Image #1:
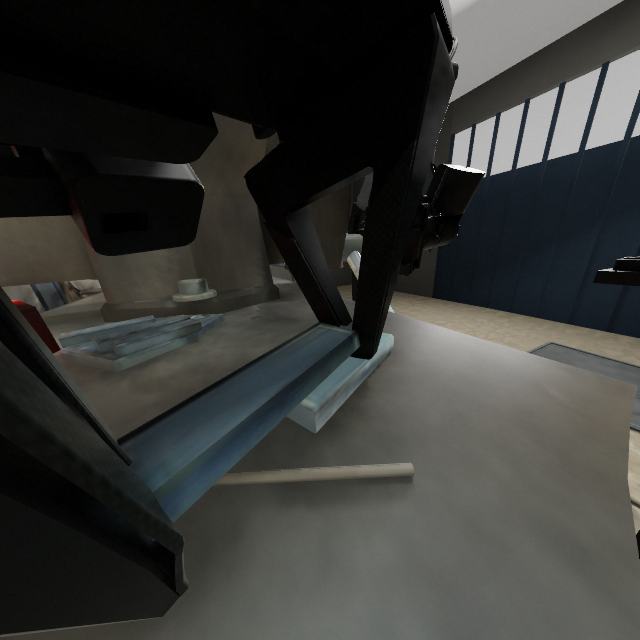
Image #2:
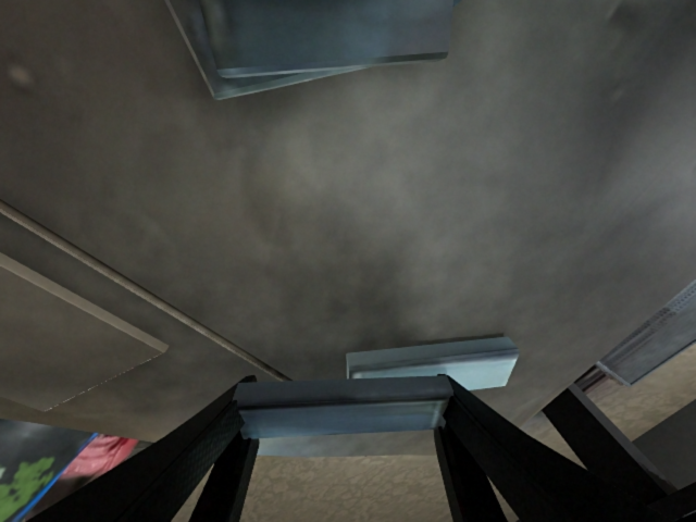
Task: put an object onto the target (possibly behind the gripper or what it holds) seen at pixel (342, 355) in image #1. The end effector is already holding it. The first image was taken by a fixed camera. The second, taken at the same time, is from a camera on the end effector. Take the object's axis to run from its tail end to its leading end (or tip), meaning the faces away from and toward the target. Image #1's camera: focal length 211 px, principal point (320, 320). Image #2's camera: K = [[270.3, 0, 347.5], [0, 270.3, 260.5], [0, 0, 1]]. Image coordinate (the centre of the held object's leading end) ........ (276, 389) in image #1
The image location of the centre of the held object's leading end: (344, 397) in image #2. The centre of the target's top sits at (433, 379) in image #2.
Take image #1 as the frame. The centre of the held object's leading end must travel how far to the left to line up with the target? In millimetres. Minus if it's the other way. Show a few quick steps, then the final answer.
Leading end at (276, 389), target at (342, 355)
Gap along the axis ≈ 3.6 mm
Pushed straight on, it lands at (278, 400)
Its miss has a component of 65.5 px to the left
Scale that way ≈ 3.03 px/mm
Offset = 65.5 / 3.03 = 21.6 mm
Answer: -21.6

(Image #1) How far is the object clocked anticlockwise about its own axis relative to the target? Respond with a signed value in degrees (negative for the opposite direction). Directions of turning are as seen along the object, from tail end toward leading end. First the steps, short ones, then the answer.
Across its leading end, its midline runs from (133, 499) to (339, 340)
Matched to the target, that would run from (134, 501) to (338, 340)
So it's rolled about 1° clockwise
Answer: -1

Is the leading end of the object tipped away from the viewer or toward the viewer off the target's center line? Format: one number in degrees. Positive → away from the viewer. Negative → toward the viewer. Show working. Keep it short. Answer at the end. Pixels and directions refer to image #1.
If it were straight, the object would be seen about 55° from end-on
It's seen about 53° from end-on
Its tail end leans 55 - 53 = 2° toward the viewer, so its leading end points away from the viewer
Answer: 2

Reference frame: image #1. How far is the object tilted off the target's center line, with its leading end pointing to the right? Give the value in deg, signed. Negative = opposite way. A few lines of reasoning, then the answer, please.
Leading end at (276, 389)
10 mm back along its center line: (269, 357)
If it were straight, that would be at (272, 356)
The difference has a component of 2.3 px to the left
At about 3.96 px/mm, that's 2.3 / 3.96 = 0.6 mm
Its tail end leans asin(0.6 / 10) = 3° that way, so its leading end points to the right
Answer: 3

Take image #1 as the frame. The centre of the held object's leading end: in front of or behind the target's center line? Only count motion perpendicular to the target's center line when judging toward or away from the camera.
in front

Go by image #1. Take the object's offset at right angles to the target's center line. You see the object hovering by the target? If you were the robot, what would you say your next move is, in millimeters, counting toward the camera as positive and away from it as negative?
-22.7 mm

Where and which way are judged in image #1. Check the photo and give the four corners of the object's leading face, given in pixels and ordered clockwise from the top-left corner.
(121, 467), (319, 335), (361, 346), (150, 544)

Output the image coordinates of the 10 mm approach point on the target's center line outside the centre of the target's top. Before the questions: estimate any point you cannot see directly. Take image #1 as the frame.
(342, 331)

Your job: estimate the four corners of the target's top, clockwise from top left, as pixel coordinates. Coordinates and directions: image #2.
(348, 369), (521, 350), (505, 387), (348, 407)

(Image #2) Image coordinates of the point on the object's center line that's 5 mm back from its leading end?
(344, 413)

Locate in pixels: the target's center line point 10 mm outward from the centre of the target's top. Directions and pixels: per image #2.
(446, 407)

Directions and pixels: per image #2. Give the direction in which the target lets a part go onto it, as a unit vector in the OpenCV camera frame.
[-0.13, -0.49, 0.86]

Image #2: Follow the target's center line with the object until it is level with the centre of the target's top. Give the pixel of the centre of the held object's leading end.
(342, 387)

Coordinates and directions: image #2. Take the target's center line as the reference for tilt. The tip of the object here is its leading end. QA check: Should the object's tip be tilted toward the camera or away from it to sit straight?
The tip should be tilted 2° toward the camera.

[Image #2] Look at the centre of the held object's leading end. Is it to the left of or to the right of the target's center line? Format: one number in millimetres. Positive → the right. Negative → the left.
-30.0

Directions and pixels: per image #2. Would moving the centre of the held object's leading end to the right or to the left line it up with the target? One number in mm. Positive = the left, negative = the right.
-30.0
